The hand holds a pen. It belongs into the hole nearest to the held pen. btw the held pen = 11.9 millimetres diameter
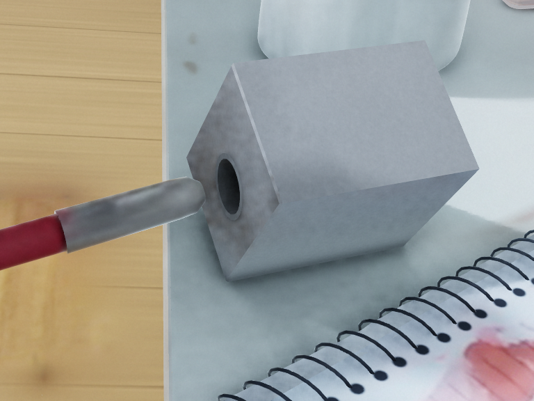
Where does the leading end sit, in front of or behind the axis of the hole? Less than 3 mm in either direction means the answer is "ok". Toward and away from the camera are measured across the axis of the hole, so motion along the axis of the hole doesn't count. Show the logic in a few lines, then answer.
Leading end at (203, 191), hole at (228, 186)
Gap along the axis ≈ 7.2 mm
Pushed straight in, it lands at (227, 187)
Its miss has a component of 0.8 px away from the viewer
Scale that way ≈ 1.3 px/mm
Offset = 0.8 / 1.3 = 0.6 mm
=> ok

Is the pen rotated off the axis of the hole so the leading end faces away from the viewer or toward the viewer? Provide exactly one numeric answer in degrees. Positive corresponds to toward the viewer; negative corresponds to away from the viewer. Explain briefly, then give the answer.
If it were straight, the pen would be seen about 70° from end-on
It's seen about 75° from end-on
Its back end leans 75 - 70 = 5° away from the viewer, so its leading end points toward the viewer
=> 5

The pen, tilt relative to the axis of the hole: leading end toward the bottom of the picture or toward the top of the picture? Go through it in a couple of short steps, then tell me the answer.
Leading end at (203, 191)
50 mm back along its center line: (26, 242)
If it were straight, that would be at (24, 221)
The difference has a component of 21.6 px toward the bottom of the picture
At about 3.84 px/mm, that's 21.6 / 3.84 = 5.6 mm
Its back end leans asin(5.6 / 50) = 6° that way, so its leading end points toward the top of the picture
=> up
